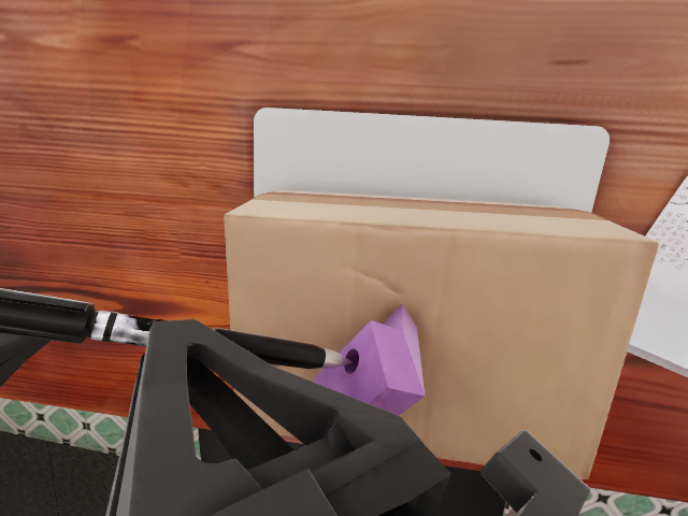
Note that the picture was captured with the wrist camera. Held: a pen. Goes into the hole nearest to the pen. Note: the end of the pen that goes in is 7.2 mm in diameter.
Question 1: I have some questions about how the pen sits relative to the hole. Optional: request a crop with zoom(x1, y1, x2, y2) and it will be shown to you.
zoom(290, 300, 400, 410)
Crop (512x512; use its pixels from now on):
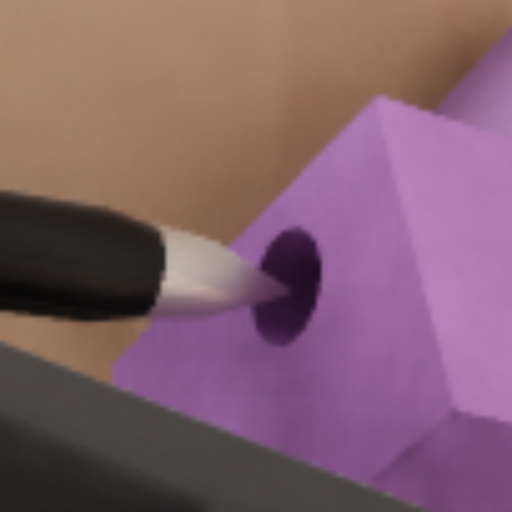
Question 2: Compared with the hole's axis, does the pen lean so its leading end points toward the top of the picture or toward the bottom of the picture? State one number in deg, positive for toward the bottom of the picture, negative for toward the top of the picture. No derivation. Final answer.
-5
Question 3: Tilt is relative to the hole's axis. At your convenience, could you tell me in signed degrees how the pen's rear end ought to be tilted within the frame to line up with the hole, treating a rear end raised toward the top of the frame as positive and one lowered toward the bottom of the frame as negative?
+5°
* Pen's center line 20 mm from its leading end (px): (91, 262)
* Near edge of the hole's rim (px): (319, 294)
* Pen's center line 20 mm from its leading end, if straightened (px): (101, 244)
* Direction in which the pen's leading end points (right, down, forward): [0.87, 0.25, 0.44]
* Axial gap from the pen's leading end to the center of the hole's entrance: 1.6 mm
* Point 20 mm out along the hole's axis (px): (98, 239)
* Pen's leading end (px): (293, 292)
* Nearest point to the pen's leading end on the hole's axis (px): (272, 283)
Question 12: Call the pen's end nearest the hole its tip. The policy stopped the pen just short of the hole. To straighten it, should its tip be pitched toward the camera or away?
Its tip should be pitched away from the camera.
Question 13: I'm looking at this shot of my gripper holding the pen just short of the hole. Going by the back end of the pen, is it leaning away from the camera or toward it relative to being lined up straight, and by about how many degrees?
Away from the camera, 3°
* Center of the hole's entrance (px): (286, 286)
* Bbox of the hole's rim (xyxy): [252, 228, 321, 346]
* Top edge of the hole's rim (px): (299, 227)
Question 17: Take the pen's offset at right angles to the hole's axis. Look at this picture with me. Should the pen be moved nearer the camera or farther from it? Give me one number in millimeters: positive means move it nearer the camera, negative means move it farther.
-3.8 mm
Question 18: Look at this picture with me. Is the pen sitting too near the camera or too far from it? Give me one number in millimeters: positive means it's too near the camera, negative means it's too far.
+3.8 mm
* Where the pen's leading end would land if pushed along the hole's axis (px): (308, 295)
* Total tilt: 6°
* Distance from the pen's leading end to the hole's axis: 3.8 mm
